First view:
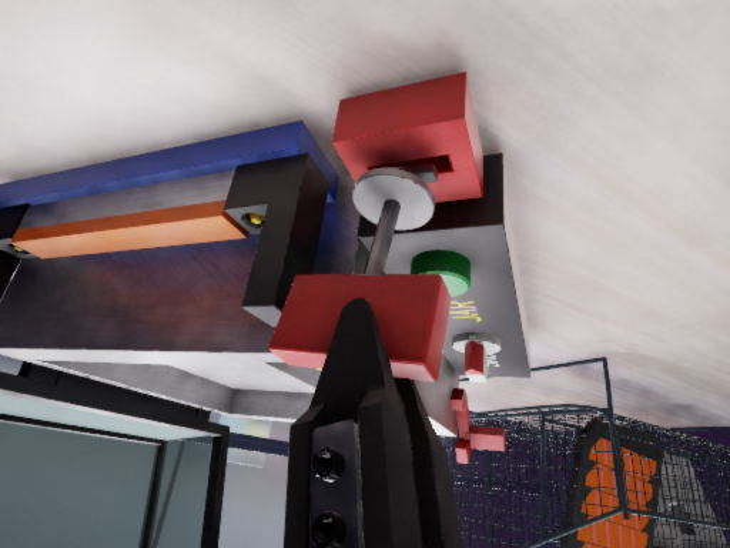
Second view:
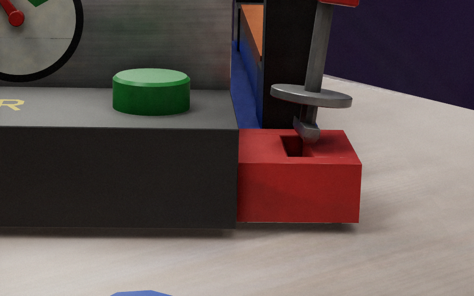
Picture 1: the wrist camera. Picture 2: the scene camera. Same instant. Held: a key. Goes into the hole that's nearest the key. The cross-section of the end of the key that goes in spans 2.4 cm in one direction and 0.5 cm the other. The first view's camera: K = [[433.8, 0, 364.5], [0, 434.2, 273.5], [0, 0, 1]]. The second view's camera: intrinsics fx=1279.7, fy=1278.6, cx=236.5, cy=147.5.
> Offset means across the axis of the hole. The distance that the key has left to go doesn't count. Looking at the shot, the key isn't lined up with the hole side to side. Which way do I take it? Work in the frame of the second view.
Left
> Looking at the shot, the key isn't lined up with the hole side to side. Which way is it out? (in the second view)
Right
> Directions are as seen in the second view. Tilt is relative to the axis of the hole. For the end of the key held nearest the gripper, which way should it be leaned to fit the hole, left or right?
left
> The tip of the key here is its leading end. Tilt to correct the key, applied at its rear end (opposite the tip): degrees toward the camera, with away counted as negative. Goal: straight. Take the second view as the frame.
5.7°
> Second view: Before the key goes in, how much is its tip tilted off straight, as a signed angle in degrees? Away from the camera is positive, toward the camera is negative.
-5.7°
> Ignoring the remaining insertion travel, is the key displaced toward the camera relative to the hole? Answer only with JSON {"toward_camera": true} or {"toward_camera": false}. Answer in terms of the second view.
{"toward_camera": false}
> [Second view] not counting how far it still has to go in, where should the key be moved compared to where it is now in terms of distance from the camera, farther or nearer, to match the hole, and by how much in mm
nearer, 2 mm
